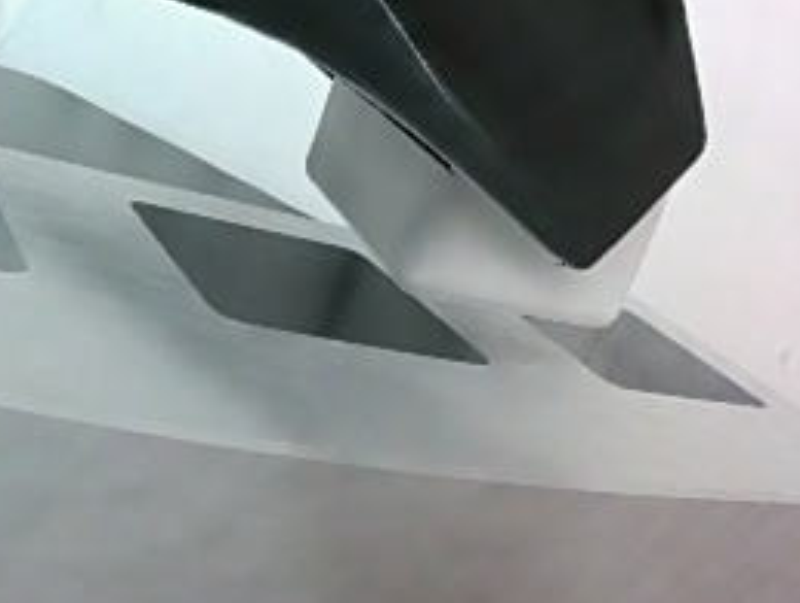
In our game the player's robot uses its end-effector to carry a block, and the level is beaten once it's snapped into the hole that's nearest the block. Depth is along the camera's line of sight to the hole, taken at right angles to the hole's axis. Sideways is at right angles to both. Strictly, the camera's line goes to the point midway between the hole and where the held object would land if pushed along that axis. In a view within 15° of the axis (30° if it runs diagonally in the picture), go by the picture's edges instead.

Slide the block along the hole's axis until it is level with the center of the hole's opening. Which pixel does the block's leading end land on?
(426, 314)
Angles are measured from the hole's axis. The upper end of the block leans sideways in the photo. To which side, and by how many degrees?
Right, 2°
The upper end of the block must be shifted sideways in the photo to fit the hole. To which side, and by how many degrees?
Left, 2°
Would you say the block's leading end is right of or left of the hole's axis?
Right
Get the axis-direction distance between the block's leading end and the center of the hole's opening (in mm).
7.5
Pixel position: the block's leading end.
(449, 254)
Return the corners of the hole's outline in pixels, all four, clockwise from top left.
(121, 196), (357, 250), (499, 369), (218, 318)
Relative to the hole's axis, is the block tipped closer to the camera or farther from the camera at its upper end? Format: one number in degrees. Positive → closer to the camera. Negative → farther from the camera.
6
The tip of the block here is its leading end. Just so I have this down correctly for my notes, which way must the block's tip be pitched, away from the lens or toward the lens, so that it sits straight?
Toward
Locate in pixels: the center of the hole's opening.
(301, 278)
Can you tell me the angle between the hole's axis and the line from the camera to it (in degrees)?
76
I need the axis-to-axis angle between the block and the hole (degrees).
6
